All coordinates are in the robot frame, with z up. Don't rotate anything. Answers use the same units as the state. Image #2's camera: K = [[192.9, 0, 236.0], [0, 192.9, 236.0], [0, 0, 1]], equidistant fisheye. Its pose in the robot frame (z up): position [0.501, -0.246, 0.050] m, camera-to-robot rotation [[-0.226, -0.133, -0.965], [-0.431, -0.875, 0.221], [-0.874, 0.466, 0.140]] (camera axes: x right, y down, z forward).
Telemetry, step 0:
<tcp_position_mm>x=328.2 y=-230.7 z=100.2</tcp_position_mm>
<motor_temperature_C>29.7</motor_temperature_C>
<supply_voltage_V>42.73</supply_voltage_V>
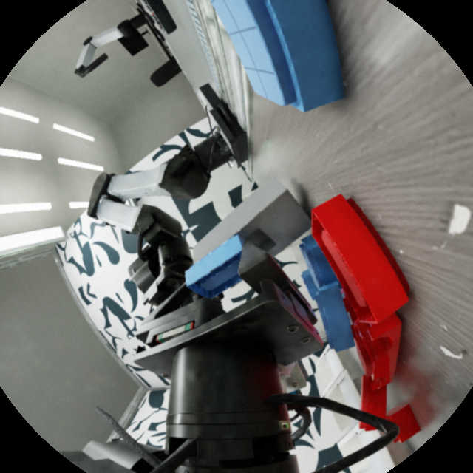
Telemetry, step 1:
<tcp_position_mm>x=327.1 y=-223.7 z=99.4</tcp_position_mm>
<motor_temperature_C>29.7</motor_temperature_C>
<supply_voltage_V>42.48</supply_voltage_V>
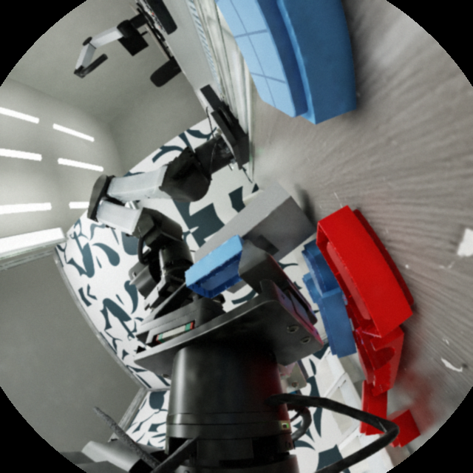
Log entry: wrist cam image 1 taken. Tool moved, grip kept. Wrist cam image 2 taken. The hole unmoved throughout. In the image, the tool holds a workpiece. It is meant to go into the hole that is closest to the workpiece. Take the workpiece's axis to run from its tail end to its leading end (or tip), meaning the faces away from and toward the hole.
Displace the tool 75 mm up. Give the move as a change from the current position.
x=0.0 y=0.0 z=75.0
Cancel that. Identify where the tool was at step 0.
x=328.2 y=-230.7 z=100.2
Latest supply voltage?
42.48 V
